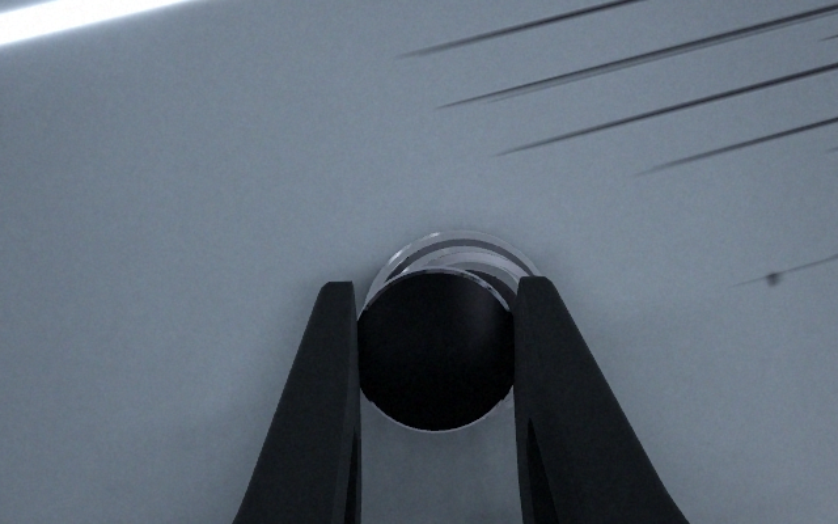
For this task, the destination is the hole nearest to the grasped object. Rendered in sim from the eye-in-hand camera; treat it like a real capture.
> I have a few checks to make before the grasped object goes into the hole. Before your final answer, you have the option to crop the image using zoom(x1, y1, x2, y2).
zoom(150, 24, 650, 524)
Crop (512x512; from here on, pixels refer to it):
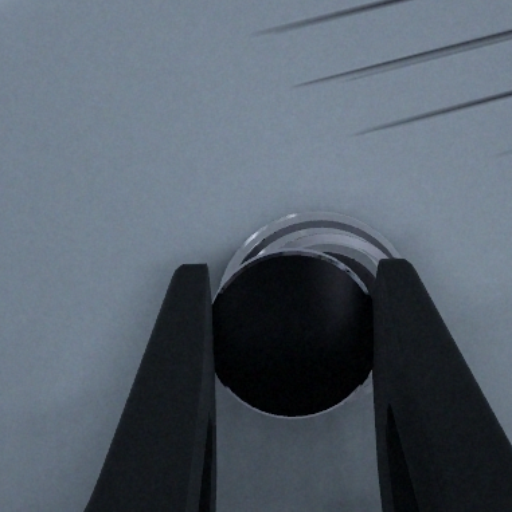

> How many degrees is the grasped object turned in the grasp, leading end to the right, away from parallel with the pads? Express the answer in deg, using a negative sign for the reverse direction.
0

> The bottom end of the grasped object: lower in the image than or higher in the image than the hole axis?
higher

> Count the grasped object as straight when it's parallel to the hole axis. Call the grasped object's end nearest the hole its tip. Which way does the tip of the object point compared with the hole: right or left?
Right

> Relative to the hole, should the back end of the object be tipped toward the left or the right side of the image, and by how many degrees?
Toward the right side, 6 degrees

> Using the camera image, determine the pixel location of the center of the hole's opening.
(325, 321)

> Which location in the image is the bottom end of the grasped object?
(292, 329)

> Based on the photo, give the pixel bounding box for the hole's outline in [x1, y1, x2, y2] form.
[246, 245, 401, 397]

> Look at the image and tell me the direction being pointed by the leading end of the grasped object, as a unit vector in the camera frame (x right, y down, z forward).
[-0.02, -0.18, 0.98]

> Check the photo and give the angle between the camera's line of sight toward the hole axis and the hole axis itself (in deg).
18

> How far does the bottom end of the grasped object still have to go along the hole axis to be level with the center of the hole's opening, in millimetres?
22 mm

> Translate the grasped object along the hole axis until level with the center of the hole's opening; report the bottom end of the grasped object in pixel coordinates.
(268, 289)

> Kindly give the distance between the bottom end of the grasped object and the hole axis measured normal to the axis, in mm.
9
